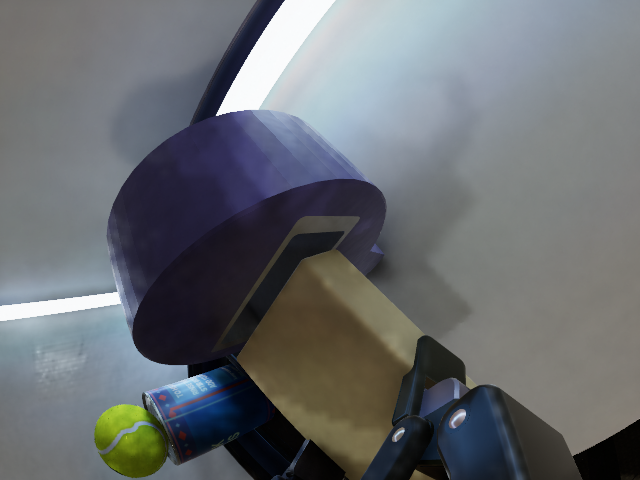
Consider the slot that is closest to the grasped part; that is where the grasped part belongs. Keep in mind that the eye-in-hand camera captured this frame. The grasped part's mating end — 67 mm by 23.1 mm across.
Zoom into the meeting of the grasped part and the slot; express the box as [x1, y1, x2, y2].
[130, 110, 500, 480]
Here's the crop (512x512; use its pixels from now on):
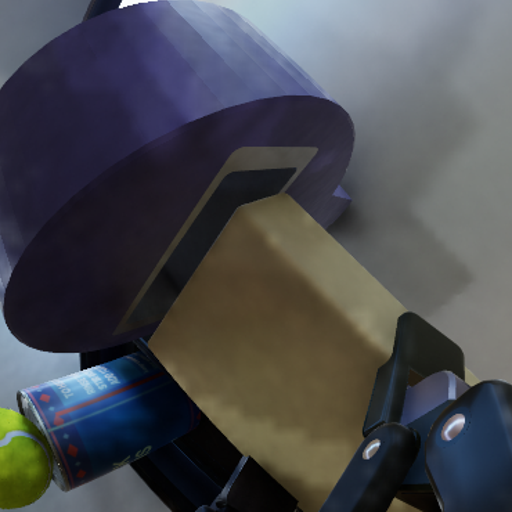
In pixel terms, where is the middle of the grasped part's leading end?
[207, 275]
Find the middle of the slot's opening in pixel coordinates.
[200, 256]
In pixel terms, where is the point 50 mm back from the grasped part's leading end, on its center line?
[323, 399]
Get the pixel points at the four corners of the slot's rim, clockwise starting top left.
[228, 171], [299, 167], [186, 304], [123, 325]
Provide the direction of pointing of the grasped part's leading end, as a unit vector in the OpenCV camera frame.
[-0.67, -0.66, 0.33]
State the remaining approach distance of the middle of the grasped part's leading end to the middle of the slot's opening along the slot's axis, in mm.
4.3 mm
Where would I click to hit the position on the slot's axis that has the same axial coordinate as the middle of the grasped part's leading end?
[208, 268]
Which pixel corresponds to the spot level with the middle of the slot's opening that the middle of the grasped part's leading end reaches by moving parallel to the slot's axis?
[199, 264]
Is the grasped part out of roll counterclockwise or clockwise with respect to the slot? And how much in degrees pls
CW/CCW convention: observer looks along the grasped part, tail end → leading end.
Clockwise, 1°
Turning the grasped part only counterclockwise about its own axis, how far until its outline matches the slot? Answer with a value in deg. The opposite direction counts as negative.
1
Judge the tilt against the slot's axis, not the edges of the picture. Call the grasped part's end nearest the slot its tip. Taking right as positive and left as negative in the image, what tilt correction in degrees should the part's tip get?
8°
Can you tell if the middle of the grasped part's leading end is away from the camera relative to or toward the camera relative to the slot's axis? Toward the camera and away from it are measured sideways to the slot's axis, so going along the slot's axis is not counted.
Away
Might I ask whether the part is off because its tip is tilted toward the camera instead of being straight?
Yes
